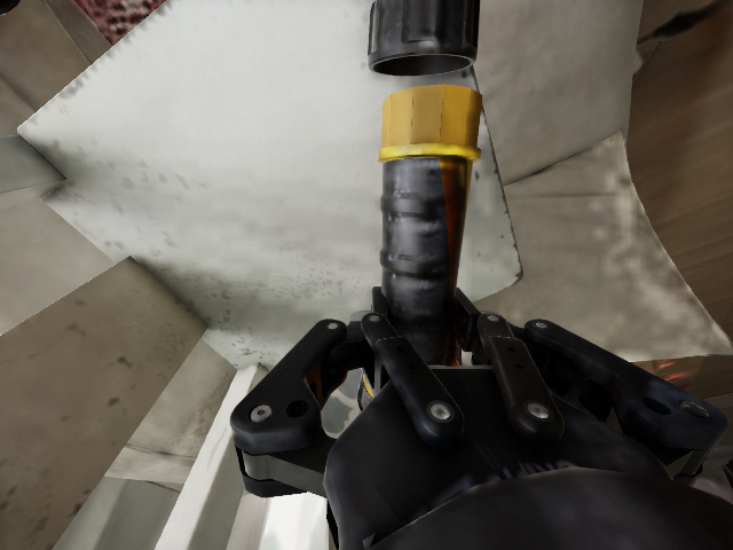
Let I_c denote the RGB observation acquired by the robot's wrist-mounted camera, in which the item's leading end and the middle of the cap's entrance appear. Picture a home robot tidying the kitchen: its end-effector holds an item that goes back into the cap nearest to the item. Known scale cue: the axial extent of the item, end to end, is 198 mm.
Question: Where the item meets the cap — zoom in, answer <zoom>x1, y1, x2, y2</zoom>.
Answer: <zoom>180, 0, 590, 410</zoom>
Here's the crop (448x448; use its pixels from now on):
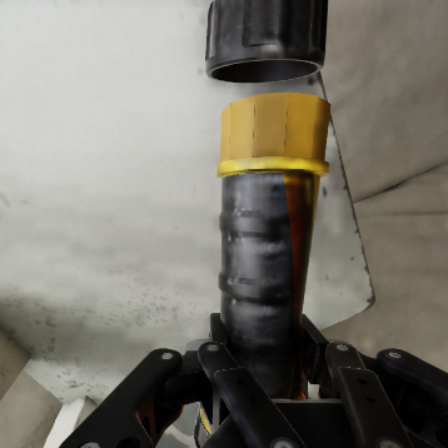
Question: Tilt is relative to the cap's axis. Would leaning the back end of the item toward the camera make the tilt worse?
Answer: Yes
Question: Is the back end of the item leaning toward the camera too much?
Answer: Yes
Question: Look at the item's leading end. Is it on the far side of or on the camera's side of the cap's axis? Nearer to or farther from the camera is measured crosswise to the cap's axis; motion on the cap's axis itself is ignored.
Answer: camera's side
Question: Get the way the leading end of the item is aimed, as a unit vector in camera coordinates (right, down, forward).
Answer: [0.01, -0.96, -0.28]
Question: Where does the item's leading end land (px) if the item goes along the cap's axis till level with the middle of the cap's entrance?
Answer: [278, 65]
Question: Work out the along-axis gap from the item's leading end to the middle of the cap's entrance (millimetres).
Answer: 16.6
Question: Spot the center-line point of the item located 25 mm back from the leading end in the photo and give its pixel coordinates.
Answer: [270, 174]
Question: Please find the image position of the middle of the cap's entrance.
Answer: [262, 72]
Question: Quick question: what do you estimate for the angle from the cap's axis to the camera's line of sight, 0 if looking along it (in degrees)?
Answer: 81
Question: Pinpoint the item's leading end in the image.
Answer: [274, 112]
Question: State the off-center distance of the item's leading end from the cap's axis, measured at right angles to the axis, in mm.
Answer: 15.1
